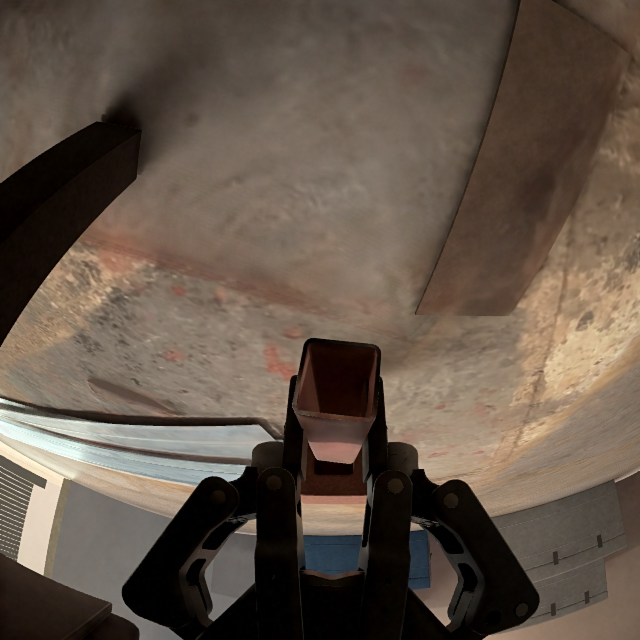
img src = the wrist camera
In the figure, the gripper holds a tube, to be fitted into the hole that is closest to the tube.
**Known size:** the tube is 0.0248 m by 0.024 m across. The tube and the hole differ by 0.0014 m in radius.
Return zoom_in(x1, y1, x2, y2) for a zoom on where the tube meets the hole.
zoom_in(250, 340, 450, 540)
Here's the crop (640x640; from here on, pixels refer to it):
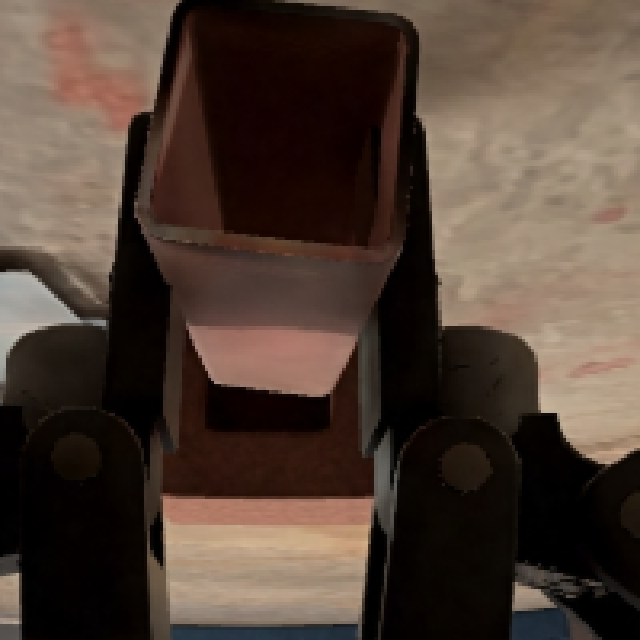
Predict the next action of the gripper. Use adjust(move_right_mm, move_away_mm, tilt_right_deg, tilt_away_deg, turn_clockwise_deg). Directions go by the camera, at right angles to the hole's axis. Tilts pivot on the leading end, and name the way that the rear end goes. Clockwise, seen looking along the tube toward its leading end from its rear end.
adjust(-2.3, -2.4, 0, 10, -7)
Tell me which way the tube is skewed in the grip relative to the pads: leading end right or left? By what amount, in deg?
right, 1°
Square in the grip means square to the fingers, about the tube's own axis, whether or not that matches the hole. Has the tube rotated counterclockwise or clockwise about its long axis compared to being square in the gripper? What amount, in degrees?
clockwise, 6°
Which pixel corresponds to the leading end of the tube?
[277, 327]
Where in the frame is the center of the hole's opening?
[266, 367]
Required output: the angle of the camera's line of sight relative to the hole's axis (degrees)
18°
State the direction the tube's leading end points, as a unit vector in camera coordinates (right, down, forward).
[0.04, 0.53, 0.85]
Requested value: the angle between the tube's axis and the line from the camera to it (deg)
10°
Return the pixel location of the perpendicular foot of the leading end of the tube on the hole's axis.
[265, 339]
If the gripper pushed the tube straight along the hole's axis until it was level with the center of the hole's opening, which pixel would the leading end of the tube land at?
[278, 356]
